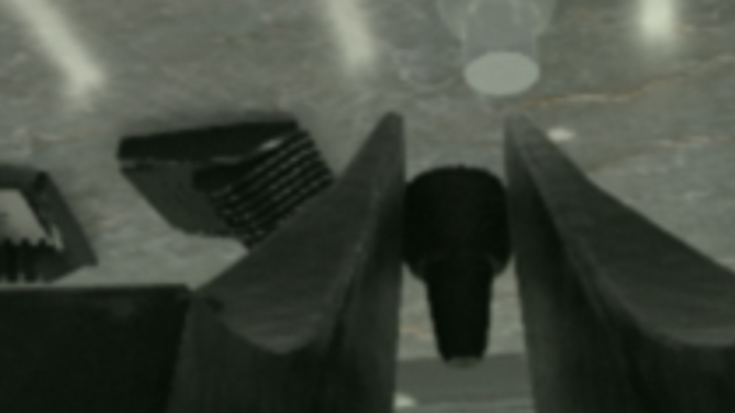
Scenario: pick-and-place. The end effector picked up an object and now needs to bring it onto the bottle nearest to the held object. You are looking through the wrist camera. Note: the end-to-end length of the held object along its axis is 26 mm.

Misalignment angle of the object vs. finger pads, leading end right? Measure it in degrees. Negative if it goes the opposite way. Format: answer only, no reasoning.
-1
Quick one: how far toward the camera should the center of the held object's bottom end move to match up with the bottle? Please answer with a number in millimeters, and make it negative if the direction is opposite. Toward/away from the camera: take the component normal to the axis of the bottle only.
3
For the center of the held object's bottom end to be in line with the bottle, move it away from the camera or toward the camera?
Toward
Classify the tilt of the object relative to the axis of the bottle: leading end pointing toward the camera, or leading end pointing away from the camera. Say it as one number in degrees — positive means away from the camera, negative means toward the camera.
1
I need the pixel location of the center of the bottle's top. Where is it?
(501, 74)
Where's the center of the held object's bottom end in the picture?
(454, 191)
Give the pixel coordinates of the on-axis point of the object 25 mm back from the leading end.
(462, 359)
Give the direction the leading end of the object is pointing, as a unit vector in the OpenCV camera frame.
[-0.03, -0.77, 0.64]
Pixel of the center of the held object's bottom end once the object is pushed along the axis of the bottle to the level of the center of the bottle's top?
(451, 86)
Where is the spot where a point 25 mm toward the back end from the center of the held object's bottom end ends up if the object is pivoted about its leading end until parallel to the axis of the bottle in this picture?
(457, 360)
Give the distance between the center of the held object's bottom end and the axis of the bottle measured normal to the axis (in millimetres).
8 mm
